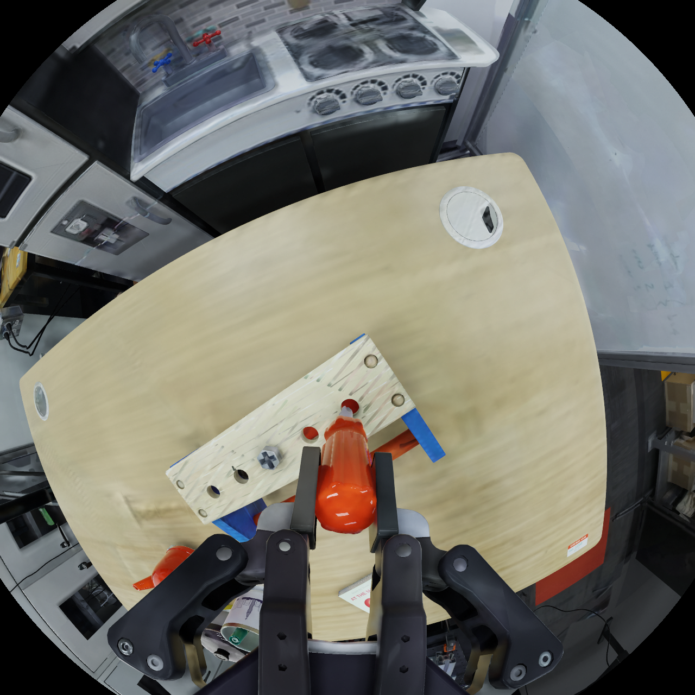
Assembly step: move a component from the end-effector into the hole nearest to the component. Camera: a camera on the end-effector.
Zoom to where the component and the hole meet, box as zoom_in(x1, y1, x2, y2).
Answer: zoom_in(290, 340, 390, 440)
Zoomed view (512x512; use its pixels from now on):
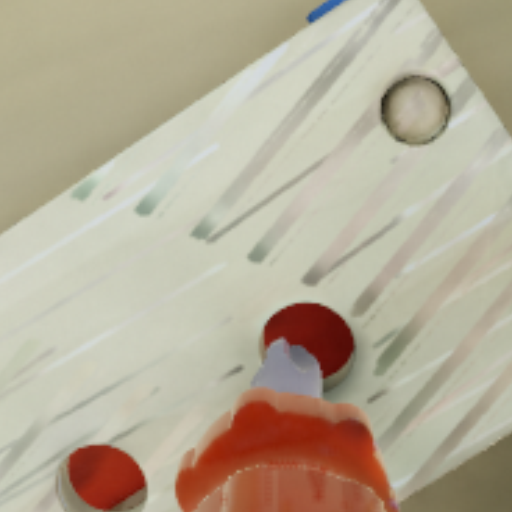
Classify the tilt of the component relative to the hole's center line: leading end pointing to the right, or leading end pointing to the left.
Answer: Left
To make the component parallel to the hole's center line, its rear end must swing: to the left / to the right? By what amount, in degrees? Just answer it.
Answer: 4 degrees left
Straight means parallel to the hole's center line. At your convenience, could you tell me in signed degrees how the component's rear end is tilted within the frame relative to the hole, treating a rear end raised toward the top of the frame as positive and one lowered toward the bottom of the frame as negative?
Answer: -3°
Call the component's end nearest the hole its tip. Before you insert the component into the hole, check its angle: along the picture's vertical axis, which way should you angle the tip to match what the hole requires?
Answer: Down
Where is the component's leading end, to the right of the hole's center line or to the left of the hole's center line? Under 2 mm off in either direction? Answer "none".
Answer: Left
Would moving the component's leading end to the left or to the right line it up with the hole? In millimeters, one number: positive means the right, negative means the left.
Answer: 3.1
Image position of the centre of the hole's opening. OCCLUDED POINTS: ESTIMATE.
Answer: [306, 349]
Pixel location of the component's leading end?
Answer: [285, 353]
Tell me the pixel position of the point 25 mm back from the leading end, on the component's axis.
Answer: [286, 404]
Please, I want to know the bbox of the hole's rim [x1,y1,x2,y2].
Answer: [259, 302, 354, 394]
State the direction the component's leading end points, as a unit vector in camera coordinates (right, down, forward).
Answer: [-0.01, -0.07, 1.00]
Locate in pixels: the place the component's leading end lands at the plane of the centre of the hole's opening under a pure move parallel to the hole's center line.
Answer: [286, 350]
